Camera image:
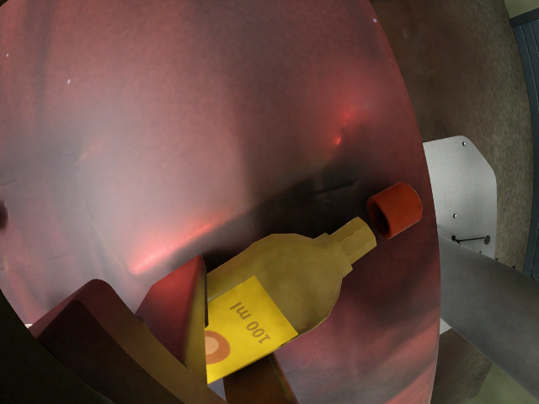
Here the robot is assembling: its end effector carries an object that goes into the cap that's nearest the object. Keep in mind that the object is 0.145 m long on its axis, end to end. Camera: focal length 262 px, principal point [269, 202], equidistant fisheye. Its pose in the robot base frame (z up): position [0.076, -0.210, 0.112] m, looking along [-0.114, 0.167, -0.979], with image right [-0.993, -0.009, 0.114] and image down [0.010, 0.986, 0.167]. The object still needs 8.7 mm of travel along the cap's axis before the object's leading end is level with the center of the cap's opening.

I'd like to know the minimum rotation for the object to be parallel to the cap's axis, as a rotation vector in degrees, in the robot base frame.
[-2, 4, -7]
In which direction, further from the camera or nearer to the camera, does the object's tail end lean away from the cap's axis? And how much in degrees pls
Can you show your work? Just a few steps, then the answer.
If it were straight, the object would be seen about 72° from end-on
It's seen about 72° from end-on
Its tail end leans 72 - 72 = 0°
=> 0 deg
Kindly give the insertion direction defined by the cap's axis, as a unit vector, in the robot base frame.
[-0.91, -0.42, 0.00]
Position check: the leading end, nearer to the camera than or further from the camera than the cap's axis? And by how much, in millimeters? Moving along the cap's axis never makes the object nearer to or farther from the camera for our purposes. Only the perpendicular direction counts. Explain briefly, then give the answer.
Leading end at [365, 231], cap at [378, 219]
Gap along the axis ≈ 8.7 mm
Pushed straight in, it lands at [381, 222]
Its miss has a component of 1.7 px nearer to the camera
Scale that way ≈ 0.83 px/mm
Offset = 1.7 / 0.83 = 2.0 mm
=> Nearer, 2.0 mm
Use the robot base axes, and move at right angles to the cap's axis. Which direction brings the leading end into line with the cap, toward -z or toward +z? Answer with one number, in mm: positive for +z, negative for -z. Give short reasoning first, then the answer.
Move toward the bottom of the picture ≈ -2.0 mm, along [-0.38, 0.81, 0.44]
Move further from the camera ≈ 2.0 mm, along [-0.19, 0.40, -0.90]
z: -2.0 × 0.44 + 2.0 × -0.9 = -2.7 mm
=> -2.7
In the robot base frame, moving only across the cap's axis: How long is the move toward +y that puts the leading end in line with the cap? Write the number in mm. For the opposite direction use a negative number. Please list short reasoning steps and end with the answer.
Move toward the bottom of the picture ≈ -2.0 mm, along [-0.38, 0.81, 0.44]
Move further from the camera ≈ 2.0 mm, along [-0.19, 0.40, -0.90]
y: -2.0 × 0.81 + 2.0 × 0.4 = -0.8 mm
=> -0.8
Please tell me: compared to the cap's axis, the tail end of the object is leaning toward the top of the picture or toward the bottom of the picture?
Down
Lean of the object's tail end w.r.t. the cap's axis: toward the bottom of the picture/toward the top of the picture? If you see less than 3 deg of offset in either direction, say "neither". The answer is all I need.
Down
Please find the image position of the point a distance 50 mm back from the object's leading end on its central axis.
[266, 298]
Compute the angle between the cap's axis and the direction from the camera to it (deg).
68 deg
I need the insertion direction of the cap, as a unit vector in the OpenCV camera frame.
[0.90, -0.43, 0.03]
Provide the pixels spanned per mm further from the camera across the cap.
0.8
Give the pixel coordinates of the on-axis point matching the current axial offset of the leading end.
[361, 228]
